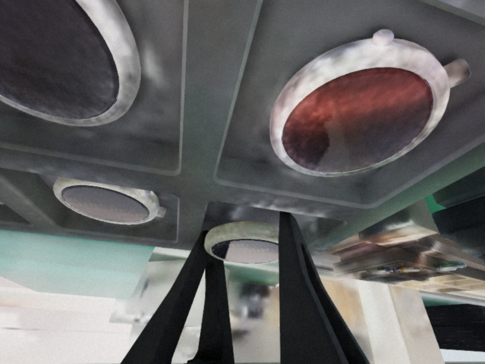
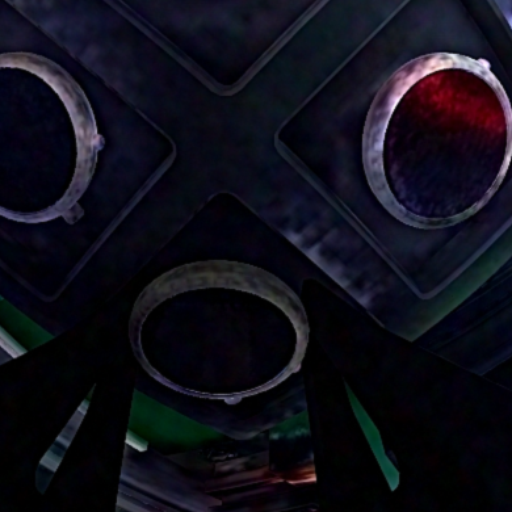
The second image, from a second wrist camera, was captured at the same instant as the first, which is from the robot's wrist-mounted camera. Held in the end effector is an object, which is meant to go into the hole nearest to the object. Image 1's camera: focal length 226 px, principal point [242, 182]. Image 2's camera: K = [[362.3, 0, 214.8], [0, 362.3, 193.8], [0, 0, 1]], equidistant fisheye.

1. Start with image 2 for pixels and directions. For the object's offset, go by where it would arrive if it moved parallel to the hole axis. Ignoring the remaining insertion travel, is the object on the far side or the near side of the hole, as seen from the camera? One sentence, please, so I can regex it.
It is on the near side.

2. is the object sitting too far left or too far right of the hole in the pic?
too far left
